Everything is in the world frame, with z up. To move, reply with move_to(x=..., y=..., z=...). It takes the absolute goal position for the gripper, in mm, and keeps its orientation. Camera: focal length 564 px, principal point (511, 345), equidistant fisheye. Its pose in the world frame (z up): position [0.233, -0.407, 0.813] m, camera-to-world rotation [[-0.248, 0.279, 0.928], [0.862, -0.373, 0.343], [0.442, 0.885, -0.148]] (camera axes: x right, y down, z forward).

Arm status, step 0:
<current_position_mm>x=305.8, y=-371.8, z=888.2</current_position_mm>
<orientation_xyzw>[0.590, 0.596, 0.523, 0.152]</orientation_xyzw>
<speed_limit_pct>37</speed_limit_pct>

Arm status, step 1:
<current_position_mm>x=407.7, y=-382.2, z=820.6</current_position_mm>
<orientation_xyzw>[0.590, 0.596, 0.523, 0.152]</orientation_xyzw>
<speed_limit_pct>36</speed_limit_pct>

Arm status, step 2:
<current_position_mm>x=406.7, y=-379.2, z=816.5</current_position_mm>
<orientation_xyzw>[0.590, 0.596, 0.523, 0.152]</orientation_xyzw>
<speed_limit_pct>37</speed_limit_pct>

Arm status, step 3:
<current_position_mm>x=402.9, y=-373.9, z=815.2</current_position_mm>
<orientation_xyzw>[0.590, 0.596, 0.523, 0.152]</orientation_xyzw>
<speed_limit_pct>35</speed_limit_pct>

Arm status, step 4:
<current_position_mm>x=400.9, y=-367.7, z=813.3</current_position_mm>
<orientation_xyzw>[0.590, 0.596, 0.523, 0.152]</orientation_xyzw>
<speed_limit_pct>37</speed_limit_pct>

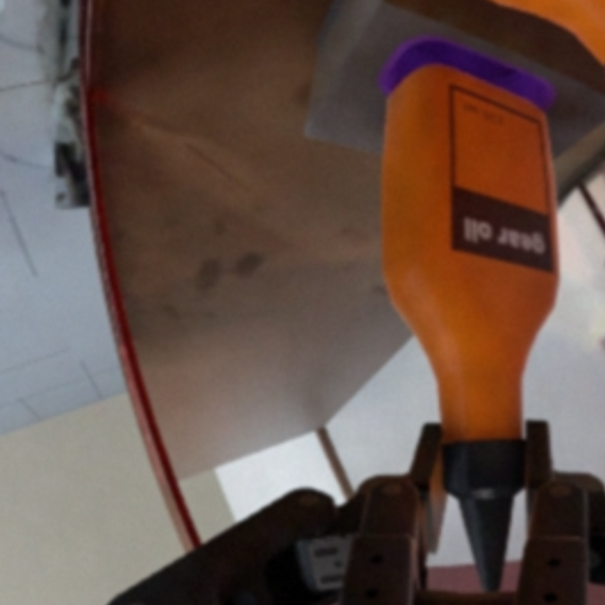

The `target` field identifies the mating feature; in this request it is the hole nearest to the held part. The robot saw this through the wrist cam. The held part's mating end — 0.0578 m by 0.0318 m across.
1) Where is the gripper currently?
x=400.9, y=-367.7, z=813.3
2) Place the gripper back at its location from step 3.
move_to(x=402.9, y=-373.9, z=815.2)
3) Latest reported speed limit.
37%
